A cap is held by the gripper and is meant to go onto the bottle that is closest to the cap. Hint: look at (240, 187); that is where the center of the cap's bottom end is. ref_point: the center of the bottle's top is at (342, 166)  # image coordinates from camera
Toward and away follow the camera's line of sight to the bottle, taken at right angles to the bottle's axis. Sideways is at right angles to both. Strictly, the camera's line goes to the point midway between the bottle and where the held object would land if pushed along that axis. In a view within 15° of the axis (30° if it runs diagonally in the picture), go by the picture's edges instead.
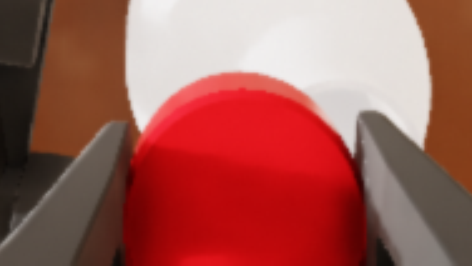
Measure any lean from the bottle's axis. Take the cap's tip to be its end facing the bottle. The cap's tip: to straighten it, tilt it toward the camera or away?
Toward, by 2°.

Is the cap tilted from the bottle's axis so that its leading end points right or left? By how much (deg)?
Right, 2 degrees

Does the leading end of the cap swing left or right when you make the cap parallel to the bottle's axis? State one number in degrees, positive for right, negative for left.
-2

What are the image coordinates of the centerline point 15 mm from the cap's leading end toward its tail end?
(244, 221)

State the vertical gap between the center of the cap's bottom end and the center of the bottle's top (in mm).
6 mm

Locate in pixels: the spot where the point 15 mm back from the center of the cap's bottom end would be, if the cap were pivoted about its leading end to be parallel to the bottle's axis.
(250, 225)

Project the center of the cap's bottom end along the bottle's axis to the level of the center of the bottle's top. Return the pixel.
(237, 174)

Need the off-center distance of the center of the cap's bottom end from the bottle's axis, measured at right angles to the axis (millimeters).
15 mm
